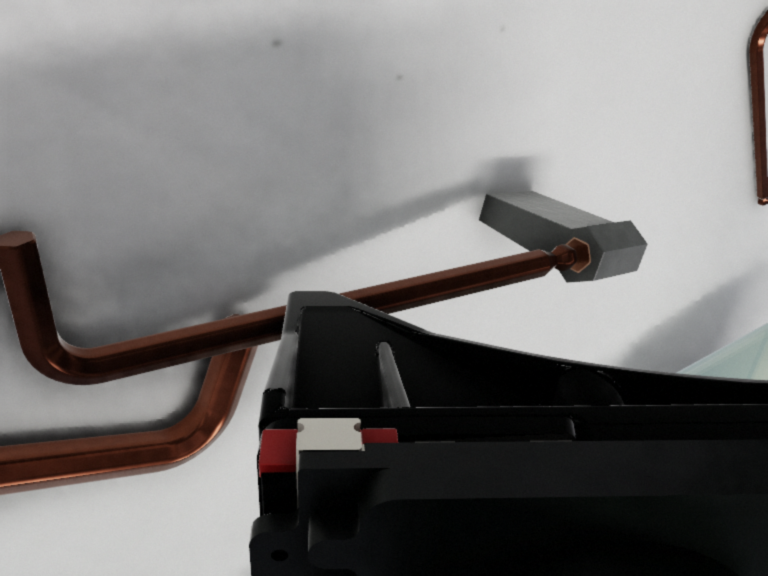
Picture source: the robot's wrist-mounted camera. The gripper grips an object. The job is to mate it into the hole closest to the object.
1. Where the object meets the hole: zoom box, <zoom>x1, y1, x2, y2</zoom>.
<zoom>510, 200, 630, 320</zoom>
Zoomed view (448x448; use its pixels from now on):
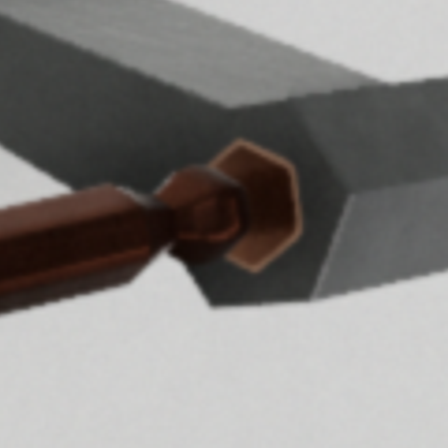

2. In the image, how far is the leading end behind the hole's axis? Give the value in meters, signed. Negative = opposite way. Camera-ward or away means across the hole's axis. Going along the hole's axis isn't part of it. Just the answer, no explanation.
0.0002

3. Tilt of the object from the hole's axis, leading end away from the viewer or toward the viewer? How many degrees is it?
Toward, 17°

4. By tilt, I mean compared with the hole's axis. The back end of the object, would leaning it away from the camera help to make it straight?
No
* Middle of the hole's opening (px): (247, 205)
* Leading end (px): (234, 207)
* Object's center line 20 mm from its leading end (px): (50, 249)
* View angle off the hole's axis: 33°
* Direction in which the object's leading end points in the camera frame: [0.89, -0.19, 0.42]
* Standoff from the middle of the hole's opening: 0.0016 m
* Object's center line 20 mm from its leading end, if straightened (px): (97, 232)
